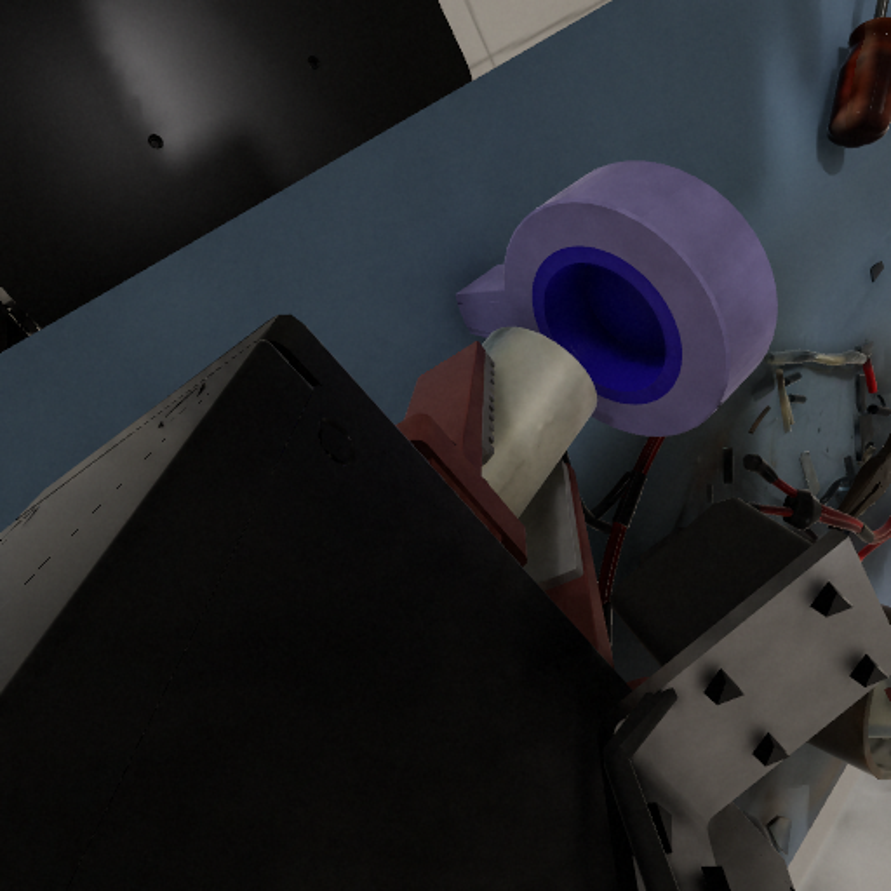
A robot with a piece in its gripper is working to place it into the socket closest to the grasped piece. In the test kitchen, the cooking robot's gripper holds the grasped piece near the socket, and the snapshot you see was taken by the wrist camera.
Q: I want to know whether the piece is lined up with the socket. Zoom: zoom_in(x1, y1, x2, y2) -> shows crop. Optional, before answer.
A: zoom_in(400, 240, 720, 560)
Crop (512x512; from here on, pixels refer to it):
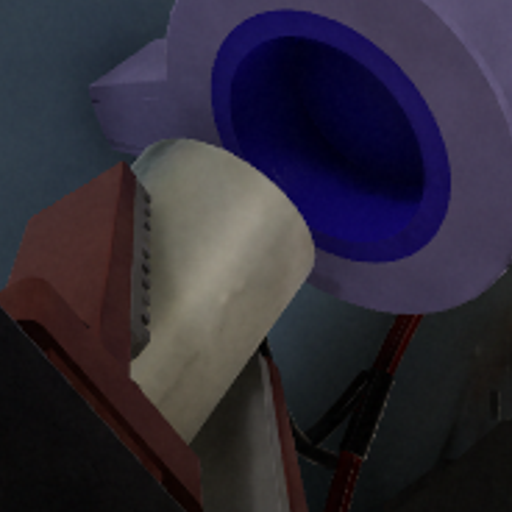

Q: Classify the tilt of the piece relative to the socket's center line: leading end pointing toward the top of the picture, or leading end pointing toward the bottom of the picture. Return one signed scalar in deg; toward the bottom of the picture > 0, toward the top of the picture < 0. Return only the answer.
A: -11

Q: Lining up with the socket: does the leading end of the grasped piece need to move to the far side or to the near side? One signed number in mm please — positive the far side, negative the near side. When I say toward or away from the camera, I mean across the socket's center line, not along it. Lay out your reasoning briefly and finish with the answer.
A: Leading end at [224, 213], socket at [319, 144]
Gap along the axis ≈ 9.1 mm
Pushed straight in, it lands at [258, 186]
Its miss has a component of 73.7 px to the far side
Scale that way ≈ 3.69 px/mm
Offset = 73.7 / 3.69 = 20.0 mm
So: -20.0
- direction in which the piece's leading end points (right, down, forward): [0.59, -0.74, 0.32]
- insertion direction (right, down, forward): [0.72, -0.60, 0.37]
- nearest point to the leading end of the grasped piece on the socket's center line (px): [283, 175]
